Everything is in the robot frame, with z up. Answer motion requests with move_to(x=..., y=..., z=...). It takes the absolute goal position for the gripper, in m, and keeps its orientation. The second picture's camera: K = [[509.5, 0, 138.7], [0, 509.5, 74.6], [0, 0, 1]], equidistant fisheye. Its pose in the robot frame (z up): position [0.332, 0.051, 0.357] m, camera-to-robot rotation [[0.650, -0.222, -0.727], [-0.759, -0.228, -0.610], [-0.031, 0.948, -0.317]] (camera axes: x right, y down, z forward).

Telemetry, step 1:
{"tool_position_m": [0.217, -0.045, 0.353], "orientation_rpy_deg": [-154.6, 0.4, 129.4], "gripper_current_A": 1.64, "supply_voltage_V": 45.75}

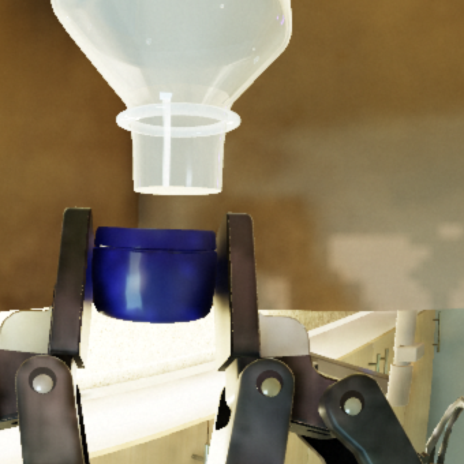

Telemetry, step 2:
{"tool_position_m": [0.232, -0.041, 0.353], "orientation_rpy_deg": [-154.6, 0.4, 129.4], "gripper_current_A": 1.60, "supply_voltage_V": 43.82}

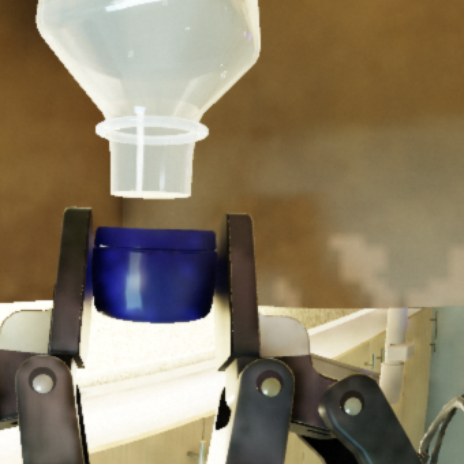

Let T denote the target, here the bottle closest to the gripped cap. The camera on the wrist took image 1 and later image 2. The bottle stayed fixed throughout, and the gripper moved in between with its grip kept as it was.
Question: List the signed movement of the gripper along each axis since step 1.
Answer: [0.015, 0.004, 0.000]
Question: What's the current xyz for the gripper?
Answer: [0.232, -0.041, 0.353]
